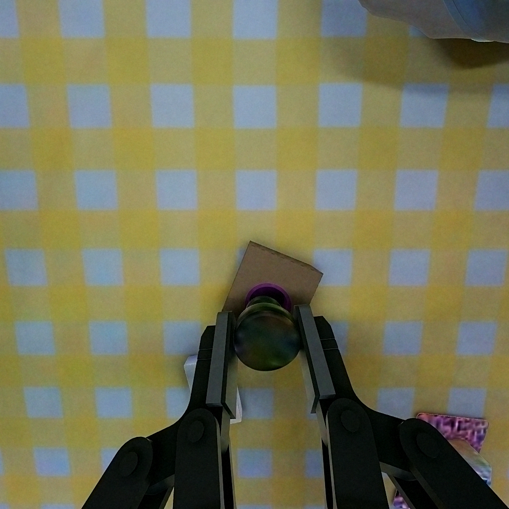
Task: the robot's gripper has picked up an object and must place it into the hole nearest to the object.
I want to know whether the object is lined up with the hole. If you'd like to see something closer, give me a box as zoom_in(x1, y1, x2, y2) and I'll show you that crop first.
zoom_in(200, 290, 300, 390)
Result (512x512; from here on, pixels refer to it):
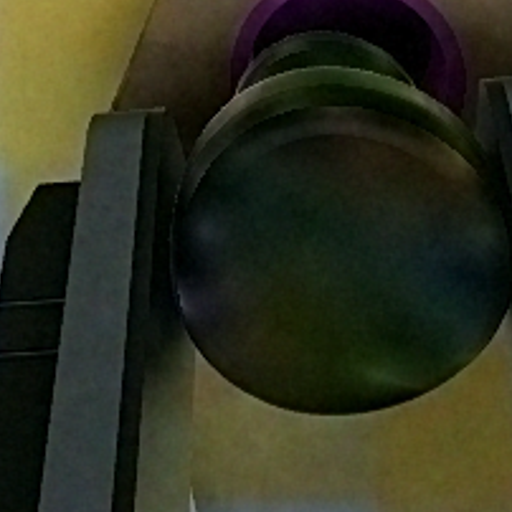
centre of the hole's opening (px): (347, 79)
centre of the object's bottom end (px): (327, 118)
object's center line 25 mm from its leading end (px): (333, 243)
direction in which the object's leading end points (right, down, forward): [0.02, -0.17, 0.99]
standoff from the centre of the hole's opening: 0.77 cm
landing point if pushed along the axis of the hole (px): (324, 91)
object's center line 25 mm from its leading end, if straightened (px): (339, 232)

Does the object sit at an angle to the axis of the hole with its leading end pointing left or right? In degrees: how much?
right, 1 deg

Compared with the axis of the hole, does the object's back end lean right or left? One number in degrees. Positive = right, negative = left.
-1

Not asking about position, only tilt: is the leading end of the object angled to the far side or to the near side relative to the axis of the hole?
near side

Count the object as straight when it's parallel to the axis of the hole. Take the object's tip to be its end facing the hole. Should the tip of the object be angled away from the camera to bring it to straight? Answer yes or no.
yes

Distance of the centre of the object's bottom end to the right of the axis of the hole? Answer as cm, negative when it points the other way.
-0.28

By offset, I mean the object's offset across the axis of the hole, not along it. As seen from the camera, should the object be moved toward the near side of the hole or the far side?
near

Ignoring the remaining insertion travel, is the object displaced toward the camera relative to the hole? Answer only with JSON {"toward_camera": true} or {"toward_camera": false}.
{"toward_camera": false}
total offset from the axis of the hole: 0.31 cm
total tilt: 3 deg
